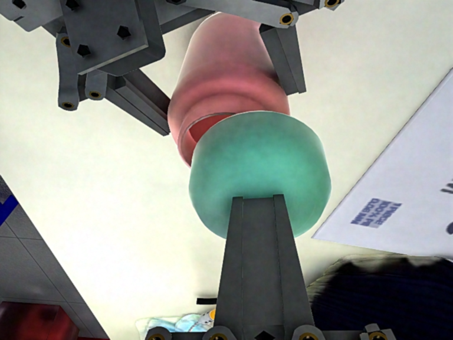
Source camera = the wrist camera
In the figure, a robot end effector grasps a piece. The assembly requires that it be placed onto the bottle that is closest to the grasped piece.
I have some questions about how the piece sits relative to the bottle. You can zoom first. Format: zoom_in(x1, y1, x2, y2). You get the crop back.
zoom_in(120, 0, 380, 260)
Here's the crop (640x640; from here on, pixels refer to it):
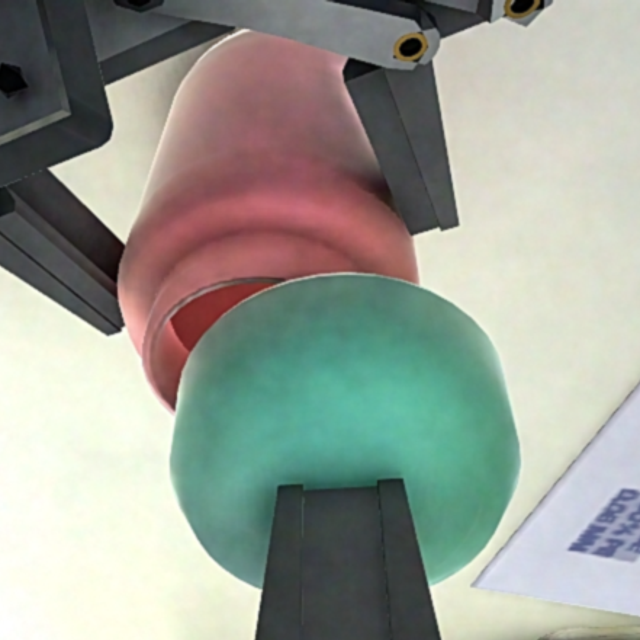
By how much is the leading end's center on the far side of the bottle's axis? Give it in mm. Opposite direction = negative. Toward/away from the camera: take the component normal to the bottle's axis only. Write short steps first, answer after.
Leading end at [338, 401], bottle at [261, 369]
Gap along the axis ≈ 8.0 mm
Pushed straight on, it lands at [338, 378]
Its miss has a component of 6.5 px away from the camera
Scale that way ≈ 3.11 px/mm
Offset = 6.5 / 3.11 = 2.1 mm
Final answer: 2.1
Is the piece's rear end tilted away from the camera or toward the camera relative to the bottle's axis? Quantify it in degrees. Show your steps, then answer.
If it were straight, the piece would be seen about 44° from end-on
It's seen about 41° from end-on
Its rear end leans 44 - 41 = 3° toward the camera, so its leading end points away from the camera
Final answer: Toward, 3°
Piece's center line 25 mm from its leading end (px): [341, 479]
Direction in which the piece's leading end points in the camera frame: [0.05, -0.67, 0.74]
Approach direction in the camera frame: [0.06, -0.72, 0.70]
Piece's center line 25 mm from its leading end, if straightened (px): [339, 485]
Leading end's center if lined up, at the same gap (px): [259, 392]
